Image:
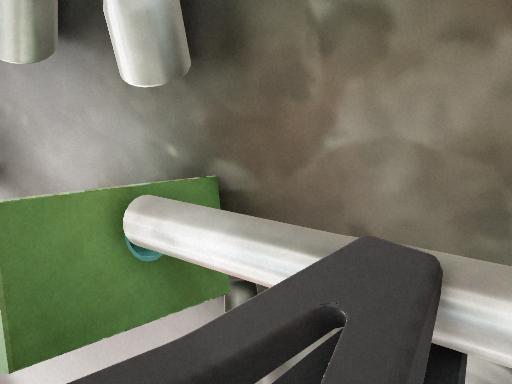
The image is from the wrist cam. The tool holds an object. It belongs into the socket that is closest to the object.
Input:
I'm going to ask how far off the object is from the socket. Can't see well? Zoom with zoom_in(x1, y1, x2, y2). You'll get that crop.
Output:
zoom_in(20, 110, 290, 380)
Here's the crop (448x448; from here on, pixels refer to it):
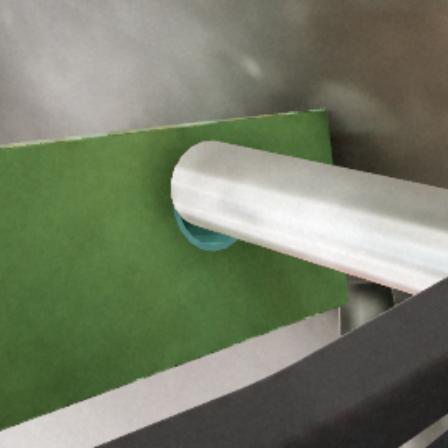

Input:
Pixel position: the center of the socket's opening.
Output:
(213, 197)

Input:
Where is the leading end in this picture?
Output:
(202, 181)

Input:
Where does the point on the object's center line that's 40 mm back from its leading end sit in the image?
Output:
(394, 232)

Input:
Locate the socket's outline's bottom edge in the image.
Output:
(215, 245)

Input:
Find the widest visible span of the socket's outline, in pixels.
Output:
95 px

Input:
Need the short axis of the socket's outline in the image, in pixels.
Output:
70 px

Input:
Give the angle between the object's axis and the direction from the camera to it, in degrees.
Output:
36°

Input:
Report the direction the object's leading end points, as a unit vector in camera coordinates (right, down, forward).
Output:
[-0.70, -0.12, 0.70]

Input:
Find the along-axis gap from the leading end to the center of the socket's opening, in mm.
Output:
3.7 mm

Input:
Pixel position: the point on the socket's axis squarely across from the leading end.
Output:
(230, 196)

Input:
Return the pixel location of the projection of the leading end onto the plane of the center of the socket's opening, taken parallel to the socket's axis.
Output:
(185, 182)

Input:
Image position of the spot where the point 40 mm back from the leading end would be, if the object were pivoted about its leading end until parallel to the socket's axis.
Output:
(423, 170)

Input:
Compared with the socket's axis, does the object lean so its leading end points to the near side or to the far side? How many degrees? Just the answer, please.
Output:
Far side, 7°

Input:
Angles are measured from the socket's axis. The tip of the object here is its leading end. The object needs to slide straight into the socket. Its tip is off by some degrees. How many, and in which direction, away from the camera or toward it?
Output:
7 degrees, away from the camera.

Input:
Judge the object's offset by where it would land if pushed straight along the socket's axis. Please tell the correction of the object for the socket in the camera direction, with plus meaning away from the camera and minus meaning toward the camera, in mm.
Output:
+5.5 mm

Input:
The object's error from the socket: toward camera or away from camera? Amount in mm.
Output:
Toward camera, 5.5 mm.

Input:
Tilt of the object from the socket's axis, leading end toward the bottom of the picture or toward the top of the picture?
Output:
Up

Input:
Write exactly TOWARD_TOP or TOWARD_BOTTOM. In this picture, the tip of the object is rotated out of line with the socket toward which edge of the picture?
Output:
TOWARD_TOP

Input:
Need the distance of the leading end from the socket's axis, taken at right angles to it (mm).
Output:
6.0 mm

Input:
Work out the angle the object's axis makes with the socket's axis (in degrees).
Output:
13°
